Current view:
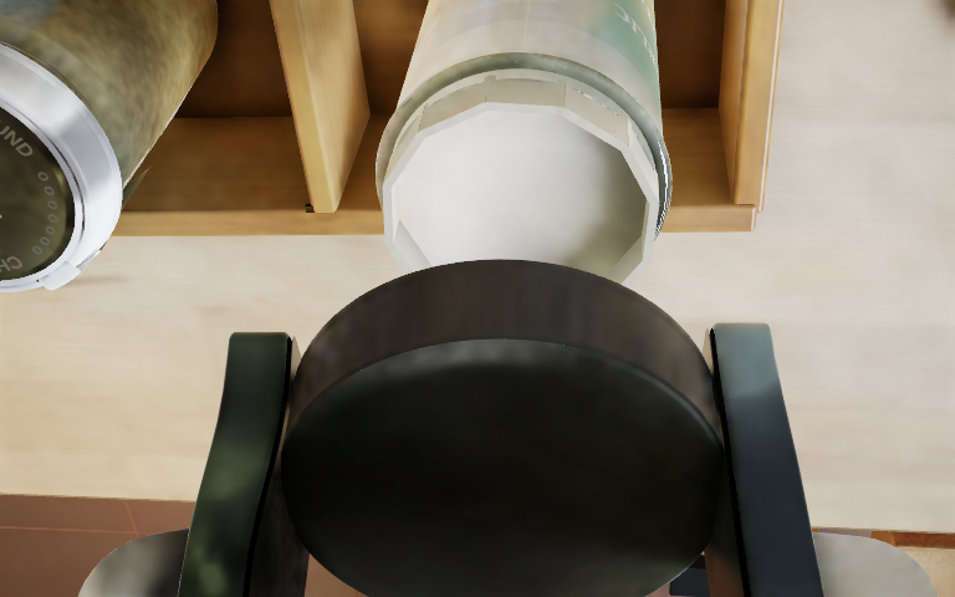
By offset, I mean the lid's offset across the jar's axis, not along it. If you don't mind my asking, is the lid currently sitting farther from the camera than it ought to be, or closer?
closer
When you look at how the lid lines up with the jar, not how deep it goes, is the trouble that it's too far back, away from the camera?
No
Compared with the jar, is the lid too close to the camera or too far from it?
Too close
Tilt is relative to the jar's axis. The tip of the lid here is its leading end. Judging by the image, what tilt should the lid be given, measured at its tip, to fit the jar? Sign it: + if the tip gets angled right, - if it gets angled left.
4°
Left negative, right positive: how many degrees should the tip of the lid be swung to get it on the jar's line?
4°
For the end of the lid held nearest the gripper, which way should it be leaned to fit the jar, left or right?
left
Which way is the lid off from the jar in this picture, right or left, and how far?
Right, 0.7 mm
